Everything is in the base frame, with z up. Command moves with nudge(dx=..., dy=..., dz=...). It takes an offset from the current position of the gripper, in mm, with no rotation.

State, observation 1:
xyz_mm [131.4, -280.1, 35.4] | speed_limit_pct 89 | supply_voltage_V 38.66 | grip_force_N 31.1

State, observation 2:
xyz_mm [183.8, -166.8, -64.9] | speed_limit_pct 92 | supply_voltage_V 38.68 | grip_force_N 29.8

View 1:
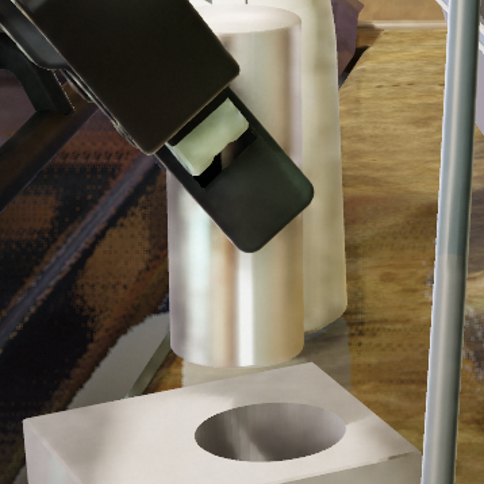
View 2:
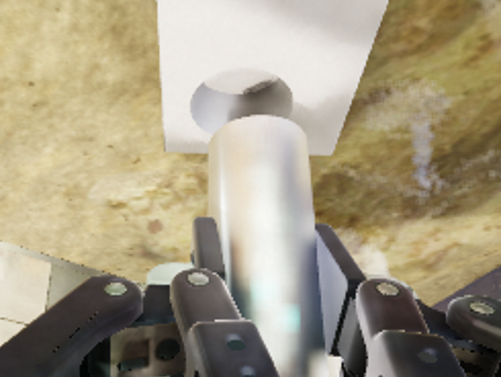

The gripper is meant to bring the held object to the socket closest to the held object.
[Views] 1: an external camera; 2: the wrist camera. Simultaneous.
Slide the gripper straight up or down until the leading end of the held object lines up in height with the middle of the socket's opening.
nudge(dx=0.0, dy=0.0, dz=-21.1)

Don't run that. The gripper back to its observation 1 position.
nudge(dx=-52.4, dy=-113.3, dz=100.3)

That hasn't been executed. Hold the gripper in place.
nudge(dx=0.0, dy=0.0, dz=0.0)
